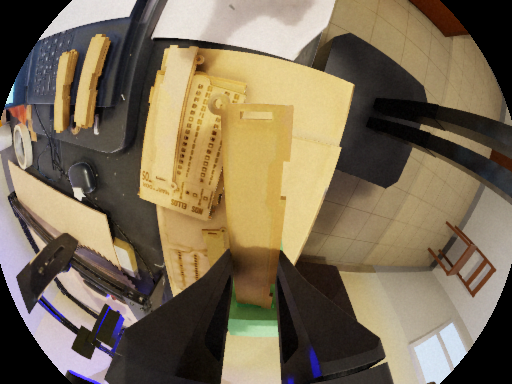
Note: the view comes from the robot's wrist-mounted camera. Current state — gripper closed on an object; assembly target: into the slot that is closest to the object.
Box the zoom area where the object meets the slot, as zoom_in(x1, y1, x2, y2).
zoom_in(210, 190, 330, 310)
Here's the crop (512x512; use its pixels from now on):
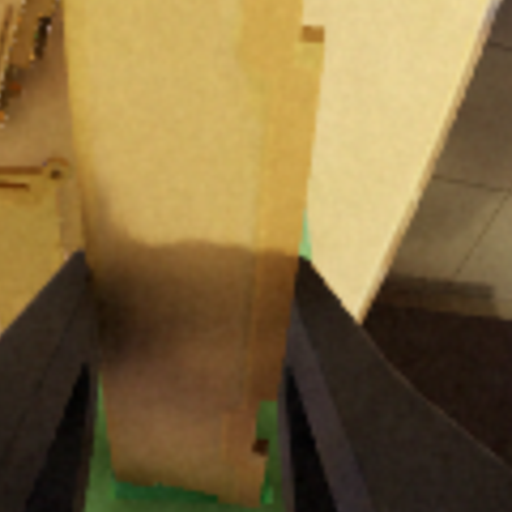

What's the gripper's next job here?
Twist the object 11° anticlockwise, as seen from its rear end. Then push it straight in.

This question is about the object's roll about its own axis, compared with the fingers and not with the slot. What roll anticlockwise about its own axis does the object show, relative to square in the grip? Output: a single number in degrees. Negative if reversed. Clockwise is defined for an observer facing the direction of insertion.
-12

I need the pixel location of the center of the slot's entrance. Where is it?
(189,488)

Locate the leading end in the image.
(186,488)

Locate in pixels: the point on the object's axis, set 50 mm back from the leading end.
(188,317)

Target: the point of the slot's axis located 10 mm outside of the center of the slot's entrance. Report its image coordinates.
(189,461)

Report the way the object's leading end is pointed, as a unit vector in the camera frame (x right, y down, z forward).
[-0.01, 0.88, 0.47]

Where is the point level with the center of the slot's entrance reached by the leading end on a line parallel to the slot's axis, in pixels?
(186,490)

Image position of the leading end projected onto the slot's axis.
(189,486)
